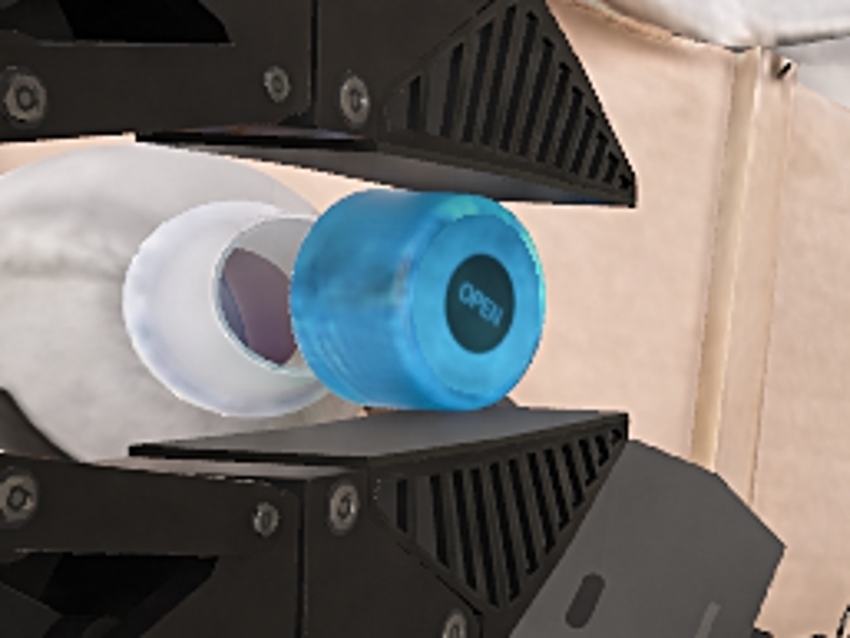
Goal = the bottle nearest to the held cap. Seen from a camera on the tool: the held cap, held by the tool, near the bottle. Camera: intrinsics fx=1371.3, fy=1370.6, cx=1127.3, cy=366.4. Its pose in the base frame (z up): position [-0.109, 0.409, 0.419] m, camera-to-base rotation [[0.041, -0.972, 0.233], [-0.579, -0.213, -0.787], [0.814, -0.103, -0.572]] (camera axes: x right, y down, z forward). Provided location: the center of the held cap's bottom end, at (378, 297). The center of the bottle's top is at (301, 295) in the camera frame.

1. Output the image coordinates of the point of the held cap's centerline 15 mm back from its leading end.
(468, 303)
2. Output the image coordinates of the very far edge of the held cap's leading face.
(453, 267)
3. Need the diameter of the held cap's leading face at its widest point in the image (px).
217 px
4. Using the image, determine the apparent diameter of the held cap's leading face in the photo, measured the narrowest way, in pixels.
168 px
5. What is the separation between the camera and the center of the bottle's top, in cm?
23.6 cm
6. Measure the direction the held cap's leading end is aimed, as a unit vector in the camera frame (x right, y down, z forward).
[-0.97, -0.06, 0.24]
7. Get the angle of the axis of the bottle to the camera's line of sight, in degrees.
25°
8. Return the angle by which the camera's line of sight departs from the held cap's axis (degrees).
47°
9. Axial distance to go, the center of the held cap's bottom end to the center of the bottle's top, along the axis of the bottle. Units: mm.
15.9 mm
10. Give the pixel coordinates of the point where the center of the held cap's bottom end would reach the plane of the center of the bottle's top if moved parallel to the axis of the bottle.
(324, 311)
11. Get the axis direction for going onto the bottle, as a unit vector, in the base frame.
[0.00, 0.00, -1.00]
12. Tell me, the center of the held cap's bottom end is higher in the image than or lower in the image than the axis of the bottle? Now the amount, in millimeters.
Lower, 3.1 mm
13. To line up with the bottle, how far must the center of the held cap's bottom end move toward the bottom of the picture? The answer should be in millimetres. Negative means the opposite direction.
-3.1
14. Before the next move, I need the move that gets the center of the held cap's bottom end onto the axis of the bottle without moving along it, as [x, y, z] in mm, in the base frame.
[1.5, 3.6, 0.0]
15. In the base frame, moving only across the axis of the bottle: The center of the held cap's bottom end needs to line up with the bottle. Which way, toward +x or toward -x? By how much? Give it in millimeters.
+x, 1.5 mm
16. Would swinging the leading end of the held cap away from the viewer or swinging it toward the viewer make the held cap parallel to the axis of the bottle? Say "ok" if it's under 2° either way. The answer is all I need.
Away
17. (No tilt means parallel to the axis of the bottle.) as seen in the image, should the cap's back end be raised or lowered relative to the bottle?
it should be raised.
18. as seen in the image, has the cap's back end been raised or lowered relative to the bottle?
it's been lowered.
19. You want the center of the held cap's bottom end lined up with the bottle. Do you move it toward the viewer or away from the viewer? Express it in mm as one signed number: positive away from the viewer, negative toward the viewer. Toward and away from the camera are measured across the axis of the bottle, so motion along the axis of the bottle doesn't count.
-2.4
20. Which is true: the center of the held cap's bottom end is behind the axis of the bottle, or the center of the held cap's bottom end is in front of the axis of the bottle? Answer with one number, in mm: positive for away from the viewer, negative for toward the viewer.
2.4
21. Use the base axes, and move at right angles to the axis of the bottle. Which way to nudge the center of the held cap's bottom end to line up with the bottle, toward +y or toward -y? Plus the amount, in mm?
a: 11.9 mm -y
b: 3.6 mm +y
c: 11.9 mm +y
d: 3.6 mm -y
b
